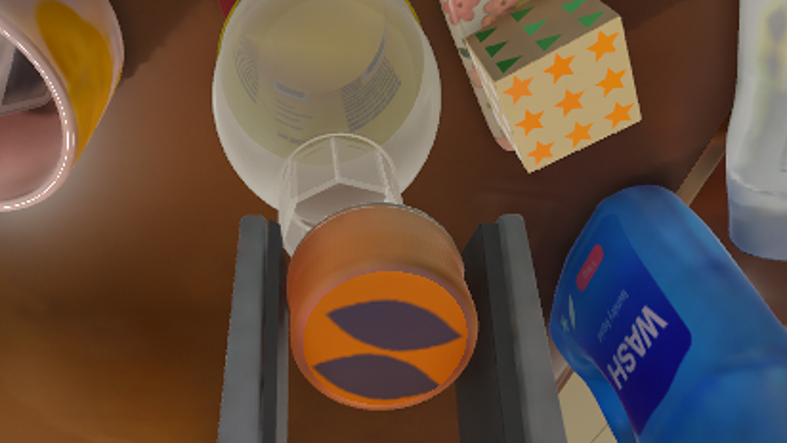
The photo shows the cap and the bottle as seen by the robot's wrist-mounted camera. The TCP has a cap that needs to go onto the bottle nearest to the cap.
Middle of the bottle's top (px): (343, 232)
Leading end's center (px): (374, 282)
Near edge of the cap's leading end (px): (363, 202)
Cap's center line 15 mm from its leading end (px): (381, 325)
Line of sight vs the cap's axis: 31°
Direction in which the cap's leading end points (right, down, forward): [-0.01, -0.50, 0.87]
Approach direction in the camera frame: [-0.06, -0.68, 0.73]
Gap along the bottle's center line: 16.6 mm
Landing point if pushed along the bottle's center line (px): (365, 230)
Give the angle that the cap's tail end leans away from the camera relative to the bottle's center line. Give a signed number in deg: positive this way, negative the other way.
-13
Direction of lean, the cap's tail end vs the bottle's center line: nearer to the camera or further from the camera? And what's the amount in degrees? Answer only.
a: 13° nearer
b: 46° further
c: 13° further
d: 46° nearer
a
